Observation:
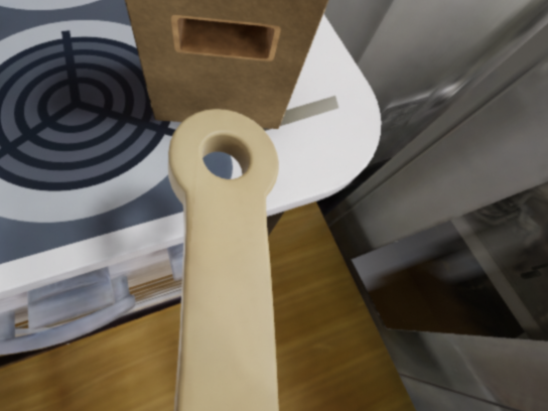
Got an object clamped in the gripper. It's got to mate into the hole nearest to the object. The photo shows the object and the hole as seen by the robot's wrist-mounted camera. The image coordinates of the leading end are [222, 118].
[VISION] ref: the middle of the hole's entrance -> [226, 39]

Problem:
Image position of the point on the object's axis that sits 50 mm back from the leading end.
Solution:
[222, 305]
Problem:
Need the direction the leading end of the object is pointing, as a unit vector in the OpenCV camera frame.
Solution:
[-0.04, -0.91, 0.41]
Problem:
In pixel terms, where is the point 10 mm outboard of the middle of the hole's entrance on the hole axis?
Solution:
[225, 61]
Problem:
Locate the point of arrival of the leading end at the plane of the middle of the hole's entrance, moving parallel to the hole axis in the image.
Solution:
[225, 39]
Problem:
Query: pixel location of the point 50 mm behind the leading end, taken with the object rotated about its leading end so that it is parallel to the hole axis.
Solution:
[215, 305]
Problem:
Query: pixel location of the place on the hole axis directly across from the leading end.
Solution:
[223, 119]
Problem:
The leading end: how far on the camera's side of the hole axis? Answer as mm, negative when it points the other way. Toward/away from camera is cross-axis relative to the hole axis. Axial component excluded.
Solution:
0.1
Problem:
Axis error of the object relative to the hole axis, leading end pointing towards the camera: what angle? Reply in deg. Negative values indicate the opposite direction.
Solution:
0
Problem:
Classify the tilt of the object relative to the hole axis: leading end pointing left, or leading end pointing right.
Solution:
left
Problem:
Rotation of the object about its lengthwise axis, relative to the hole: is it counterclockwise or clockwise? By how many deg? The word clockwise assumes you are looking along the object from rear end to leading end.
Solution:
clockwise, 8 deg
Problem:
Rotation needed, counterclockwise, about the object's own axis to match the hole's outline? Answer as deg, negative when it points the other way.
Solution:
8
